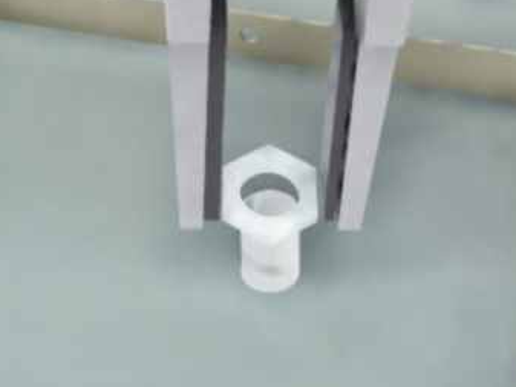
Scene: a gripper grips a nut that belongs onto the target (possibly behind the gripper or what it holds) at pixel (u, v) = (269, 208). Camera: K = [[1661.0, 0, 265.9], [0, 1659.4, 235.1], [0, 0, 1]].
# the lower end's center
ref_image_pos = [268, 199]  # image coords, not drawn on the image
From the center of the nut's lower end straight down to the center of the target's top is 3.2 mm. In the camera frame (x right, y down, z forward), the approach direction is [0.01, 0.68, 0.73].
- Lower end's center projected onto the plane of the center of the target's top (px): [269, 210]
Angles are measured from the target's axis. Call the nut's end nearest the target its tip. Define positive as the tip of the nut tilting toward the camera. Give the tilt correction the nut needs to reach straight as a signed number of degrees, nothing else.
15
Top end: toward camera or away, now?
toward
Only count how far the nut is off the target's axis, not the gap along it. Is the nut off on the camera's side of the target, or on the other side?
the camera's side
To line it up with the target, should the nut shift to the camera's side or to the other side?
the other side
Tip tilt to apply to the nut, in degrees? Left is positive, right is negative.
-5°
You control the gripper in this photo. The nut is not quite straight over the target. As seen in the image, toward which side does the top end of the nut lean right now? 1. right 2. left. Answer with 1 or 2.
1
